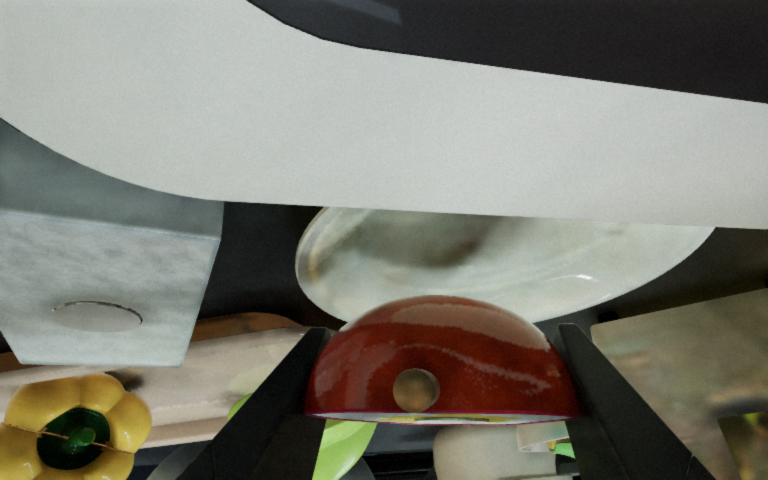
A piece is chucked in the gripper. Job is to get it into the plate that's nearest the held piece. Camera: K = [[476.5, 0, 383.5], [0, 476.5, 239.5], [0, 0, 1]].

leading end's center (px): (438, 301)
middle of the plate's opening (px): (498, 267)
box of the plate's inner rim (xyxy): [307, 140, 705, 331]
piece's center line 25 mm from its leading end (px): (441, 414)
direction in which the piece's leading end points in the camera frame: [0.02, -0.92, 0.40]
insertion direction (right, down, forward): [-0.09, -0.86, 0.50]
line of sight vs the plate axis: 66°
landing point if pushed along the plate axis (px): (433, 267)
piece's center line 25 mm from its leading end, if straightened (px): (456, 412)

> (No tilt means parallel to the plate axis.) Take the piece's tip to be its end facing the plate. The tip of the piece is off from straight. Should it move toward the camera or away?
away

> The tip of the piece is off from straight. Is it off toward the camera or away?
toward

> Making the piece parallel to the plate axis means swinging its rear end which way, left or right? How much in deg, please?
right, 8°

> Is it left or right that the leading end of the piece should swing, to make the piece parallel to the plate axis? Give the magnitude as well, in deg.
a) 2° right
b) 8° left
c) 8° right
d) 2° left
b

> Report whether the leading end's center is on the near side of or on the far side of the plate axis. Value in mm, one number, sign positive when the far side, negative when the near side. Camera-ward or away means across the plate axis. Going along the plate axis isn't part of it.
-6.6

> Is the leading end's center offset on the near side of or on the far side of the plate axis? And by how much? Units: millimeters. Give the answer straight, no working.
near side, 6.6 mm

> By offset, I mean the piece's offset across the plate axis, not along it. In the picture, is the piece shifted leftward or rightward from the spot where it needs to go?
It's shifted leftward.

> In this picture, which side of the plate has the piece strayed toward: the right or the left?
It has strayed toward the left.
